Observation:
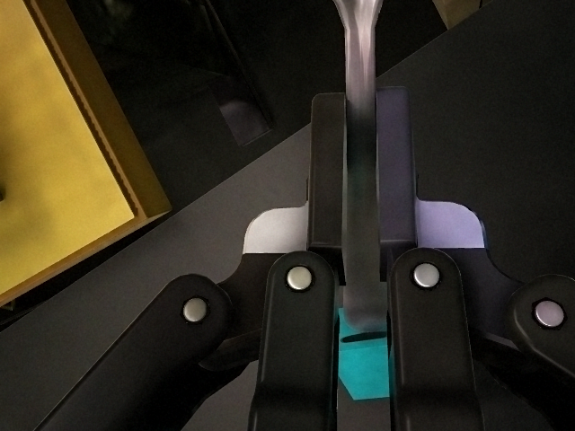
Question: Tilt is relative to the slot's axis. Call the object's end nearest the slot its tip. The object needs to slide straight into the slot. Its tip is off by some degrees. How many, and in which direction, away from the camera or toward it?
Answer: 10 degrees, away from the camera.
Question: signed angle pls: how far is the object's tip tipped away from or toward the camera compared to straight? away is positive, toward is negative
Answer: +10°
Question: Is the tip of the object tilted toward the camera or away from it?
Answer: away
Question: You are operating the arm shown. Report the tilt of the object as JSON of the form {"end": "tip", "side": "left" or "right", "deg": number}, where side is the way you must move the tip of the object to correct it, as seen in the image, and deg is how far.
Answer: {"end": "tip", "side": "right", "deg": 12}
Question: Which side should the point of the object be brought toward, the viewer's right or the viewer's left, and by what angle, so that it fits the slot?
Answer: The viewer's right, 12°
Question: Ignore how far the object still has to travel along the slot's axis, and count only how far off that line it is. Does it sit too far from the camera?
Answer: No.
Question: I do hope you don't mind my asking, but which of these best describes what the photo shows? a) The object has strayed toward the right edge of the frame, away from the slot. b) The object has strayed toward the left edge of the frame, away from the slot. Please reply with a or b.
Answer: a
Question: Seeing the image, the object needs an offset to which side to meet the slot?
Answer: The left
